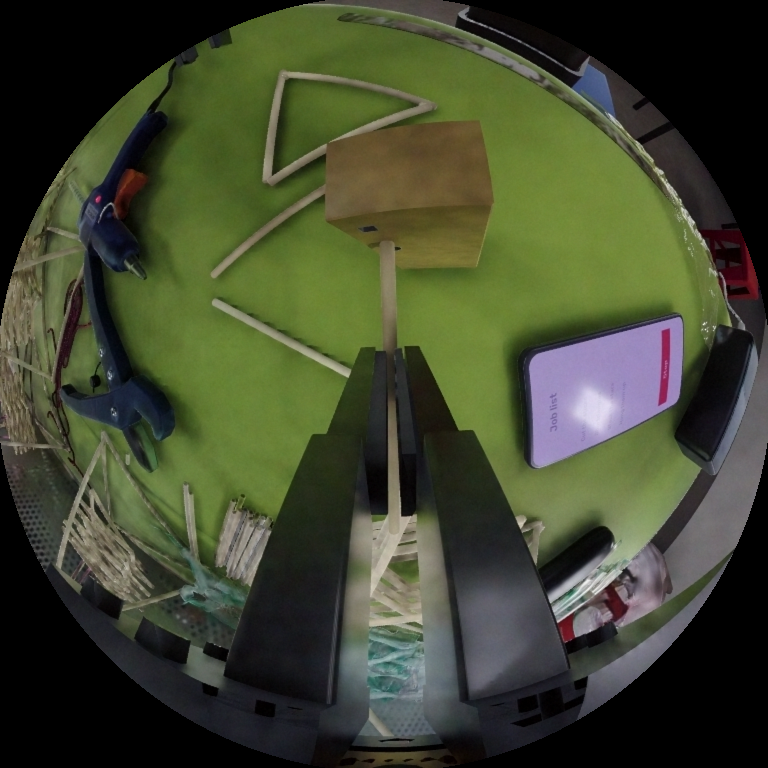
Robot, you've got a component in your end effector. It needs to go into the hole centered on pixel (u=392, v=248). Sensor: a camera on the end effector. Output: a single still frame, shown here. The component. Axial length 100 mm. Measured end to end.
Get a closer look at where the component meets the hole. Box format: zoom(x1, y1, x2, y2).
zoom(300, 190, 440, 330)
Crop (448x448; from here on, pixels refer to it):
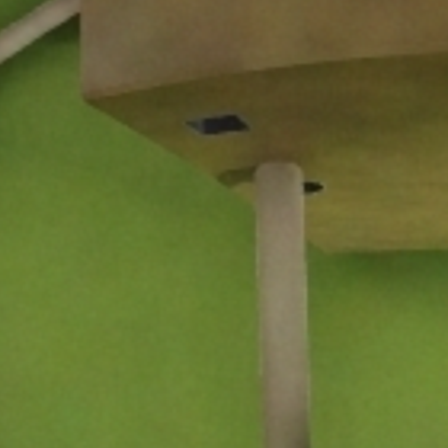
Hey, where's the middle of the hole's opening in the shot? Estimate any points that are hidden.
(295, 188)
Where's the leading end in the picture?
(277, 165)
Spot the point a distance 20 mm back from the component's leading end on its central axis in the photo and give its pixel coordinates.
(285, 384)
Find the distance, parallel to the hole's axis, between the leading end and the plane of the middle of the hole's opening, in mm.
0.2 mm
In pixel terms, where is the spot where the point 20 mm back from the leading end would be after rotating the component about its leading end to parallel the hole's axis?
(285, 384)
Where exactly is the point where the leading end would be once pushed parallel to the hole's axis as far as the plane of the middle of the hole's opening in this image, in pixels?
(277, 163)
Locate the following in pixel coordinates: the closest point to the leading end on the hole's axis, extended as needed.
(295, 190)
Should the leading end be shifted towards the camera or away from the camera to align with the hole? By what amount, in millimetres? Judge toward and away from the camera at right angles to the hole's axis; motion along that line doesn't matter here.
Away, 9.6 mm
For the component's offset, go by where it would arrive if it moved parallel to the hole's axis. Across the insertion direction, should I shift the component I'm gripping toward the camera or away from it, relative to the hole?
I should shift it away from the camera.
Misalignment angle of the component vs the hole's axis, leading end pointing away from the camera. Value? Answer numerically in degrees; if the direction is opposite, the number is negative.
1
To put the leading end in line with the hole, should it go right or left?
Right
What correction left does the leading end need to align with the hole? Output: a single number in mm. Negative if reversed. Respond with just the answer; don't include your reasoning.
-1.6
